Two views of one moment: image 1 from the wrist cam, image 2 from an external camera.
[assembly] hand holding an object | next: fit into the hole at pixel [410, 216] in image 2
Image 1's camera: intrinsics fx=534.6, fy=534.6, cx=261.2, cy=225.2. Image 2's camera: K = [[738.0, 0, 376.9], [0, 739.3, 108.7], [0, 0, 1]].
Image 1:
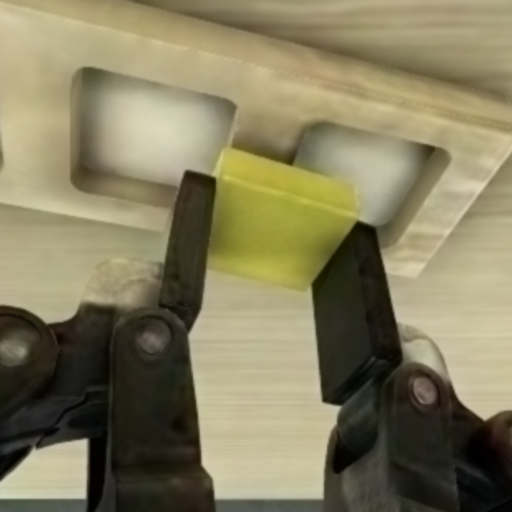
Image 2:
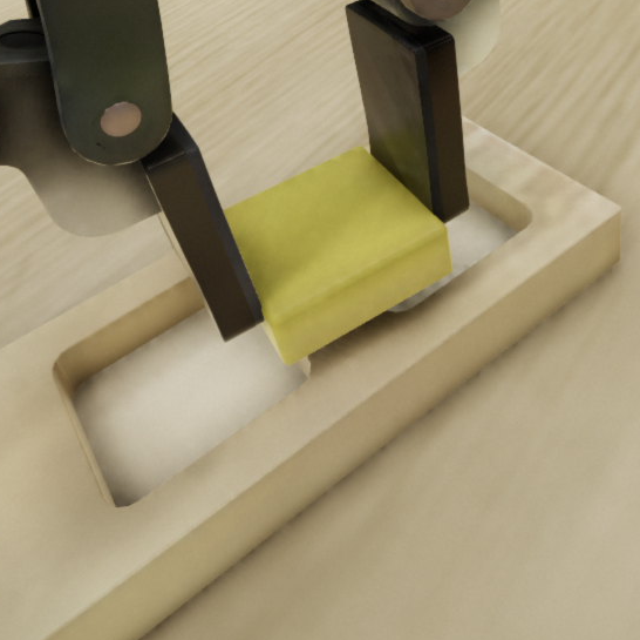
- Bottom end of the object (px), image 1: (268,208)
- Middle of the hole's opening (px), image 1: (355,192)
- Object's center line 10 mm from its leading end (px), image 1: (268,239)
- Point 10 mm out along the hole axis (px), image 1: (360,221)
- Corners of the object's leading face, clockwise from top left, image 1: (224,143), (356,183), (303,261), (188,231)
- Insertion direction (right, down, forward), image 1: [0.01, -0.72, 0.70]
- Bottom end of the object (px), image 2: (333,266)
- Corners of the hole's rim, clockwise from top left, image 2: (289,216), (423,138), (542,215), (394,319)
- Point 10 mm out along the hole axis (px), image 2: (404,177)
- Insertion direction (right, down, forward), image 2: [0.15, 0.82, 0.55]
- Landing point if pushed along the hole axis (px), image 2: (339,289)
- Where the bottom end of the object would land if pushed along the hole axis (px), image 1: (268,192)
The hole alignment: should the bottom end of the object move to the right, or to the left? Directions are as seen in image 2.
Right
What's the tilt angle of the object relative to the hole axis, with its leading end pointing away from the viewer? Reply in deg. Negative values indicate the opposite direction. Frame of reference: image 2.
0.0
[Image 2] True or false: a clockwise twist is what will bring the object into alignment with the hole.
False
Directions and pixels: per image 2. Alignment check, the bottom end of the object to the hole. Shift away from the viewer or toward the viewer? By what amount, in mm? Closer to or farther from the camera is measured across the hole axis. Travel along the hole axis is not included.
Away, 14.6 mm
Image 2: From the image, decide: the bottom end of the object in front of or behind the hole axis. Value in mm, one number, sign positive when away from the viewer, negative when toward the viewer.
-14.6
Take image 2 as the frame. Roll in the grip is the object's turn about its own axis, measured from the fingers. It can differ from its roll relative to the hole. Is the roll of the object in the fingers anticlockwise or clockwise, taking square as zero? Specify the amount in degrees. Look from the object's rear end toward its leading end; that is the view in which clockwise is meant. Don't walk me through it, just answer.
Clockwise, 0.1°
